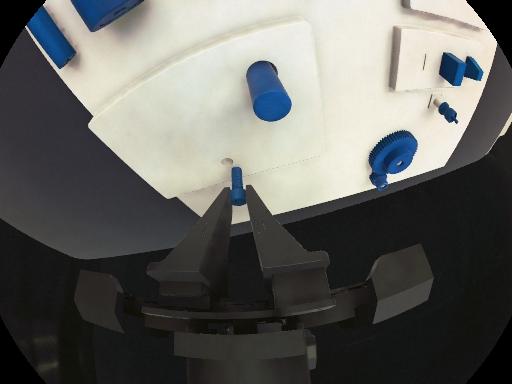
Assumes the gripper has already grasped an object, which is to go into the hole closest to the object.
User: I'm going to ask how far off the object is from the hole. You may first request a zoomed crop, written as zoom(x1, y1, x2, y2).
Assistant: zoom(170, 120, 270, 220)
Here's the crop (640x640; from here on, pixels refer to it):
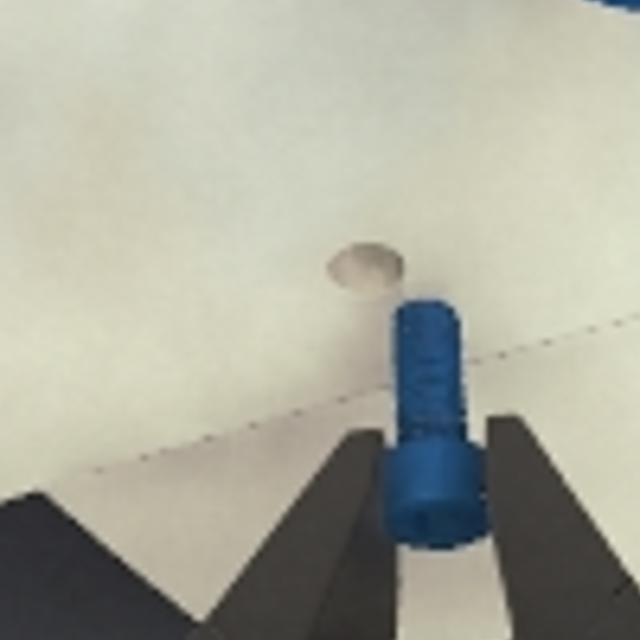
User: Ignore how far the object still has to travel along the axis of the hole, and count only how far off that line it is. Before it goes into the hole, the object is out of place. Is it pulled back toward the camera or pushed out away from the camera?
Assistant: Pushed out
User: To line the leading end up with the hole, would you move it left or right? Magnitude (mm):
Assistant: left, 6.9 mm
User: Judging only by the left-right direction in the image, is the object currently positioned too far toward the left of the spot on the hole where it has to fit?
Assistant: No
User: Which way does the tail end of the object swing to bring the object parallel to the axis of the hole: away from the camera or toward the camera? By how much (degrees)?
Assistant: toward, 3°
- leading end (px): (426, 317)
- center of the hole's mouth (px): (366, 270)
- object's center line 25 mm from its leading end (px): (439, 502)
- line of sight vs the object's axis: 53°
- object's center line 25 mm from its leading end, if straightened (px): (439, 495)
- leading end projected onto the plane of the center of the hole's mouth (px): (424, 278)
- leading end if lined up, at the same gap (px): (367, 309)
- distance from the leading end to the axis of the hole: 7.2 mm
